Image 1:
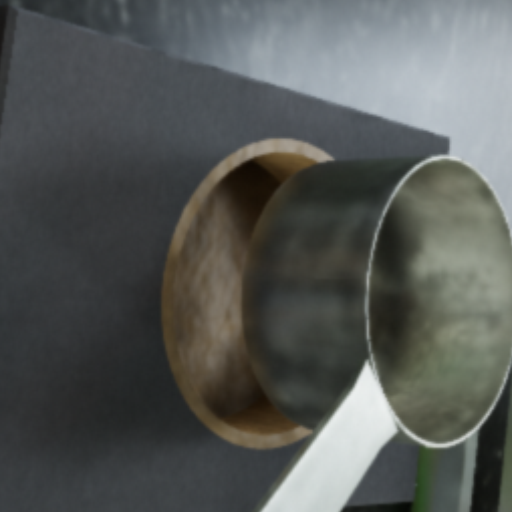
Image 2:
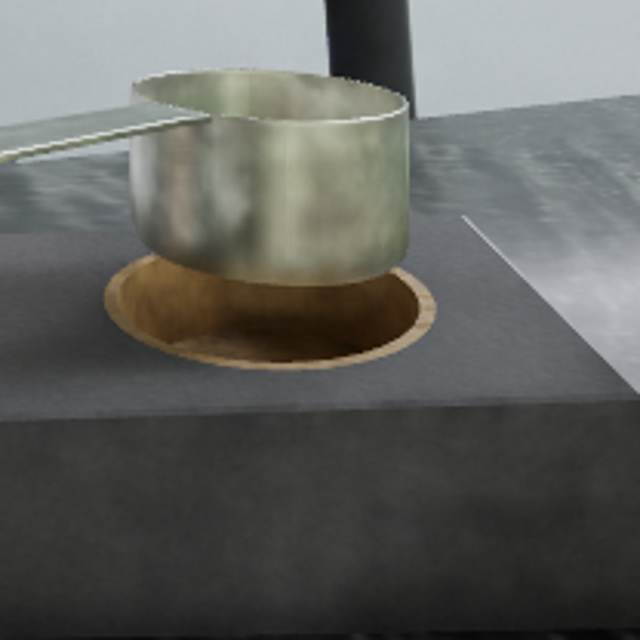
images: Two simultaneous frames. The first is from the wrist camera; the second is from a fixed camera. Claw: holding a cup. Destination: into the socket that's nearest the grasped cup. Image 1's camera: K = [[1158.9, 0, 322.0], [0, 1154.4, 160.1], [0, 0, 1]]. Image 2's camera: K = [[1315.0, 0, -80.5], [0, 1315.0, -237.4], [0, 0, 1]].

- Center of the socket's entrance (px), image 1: (282, 292)
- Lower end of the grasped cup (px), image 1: (320, 294)
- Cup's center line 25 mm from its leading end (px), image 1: (456, 300)
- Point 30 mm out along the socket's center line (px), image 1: (429, 308)
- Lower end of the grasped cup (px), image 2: (266, 246)
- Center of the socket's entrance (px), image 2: (264, 296)
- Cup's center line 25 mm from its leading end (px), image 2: (266, 85)
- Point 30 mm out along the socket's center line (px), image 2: (251, 105)
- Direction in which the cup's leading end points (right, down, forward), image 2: [-0.01, 1.00, -0.05]
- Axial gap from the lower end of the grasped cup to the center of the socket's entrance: 7.6 mm
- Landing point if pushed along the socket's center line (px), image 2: (269, 295)
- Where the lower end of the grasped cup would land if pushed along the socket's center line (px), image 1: (286, 290)
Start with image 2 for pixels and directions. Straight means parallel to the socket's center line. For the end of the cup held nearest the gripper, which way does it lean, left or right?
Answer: right
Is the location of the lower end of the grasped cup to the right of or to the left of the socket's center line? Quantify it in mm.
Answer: Right, 0.8 mm
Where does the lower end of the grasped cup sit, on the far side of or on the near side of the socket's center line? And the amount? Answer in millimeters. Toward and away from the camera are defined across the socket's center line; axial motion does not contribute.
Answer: Far side, 0.5 mm
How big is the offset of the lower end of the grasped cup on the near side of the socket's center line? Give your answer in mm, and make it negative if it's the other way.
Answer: -0.5
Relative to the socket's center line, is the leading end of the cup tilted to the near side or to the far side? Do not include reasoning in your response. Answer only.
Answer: Near side
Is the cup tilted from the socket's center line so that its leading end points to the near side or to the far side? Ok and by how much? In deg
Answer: Near side, 4 deg
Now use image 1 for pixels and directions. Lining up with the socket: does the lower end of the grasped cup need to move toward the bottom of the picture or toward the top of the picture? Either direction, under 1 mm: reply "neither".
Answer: neither
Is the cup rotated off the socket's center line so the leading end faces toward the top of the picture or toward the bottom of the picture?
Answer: Down
